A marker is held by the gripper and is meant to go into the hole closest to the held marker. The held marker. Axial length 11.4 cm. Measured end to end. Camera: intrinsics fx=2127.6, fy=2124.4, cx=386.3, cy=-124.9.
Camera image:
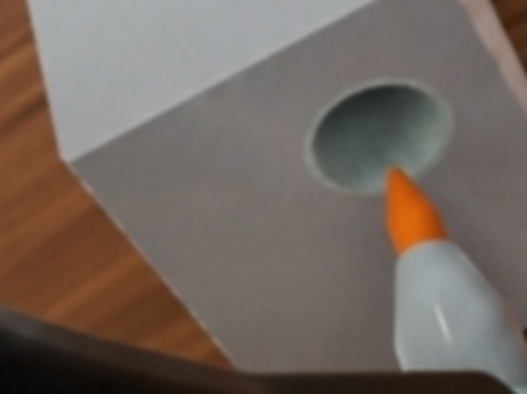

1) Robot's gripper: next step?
Swing the marker's back end 12° nearer to the camera, pivoting on its leading end. Move the marker 0.15 cm nearer to the camera. Then push it straight in.
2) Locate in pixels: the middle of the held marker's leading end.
(392, 167)
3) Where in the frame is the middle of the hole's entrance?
(379, 137)
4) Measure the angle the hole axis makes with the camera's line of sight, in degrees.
46°
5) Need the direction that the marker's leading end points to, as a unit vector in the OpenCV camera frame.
[-0.30, -0.72, 0.62]
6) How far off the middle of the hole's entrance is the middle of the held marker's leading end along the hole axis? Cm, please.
0.24 cm
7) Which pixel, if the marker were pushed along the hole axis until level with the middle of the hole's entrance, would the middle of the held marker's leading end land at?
(385, 148)
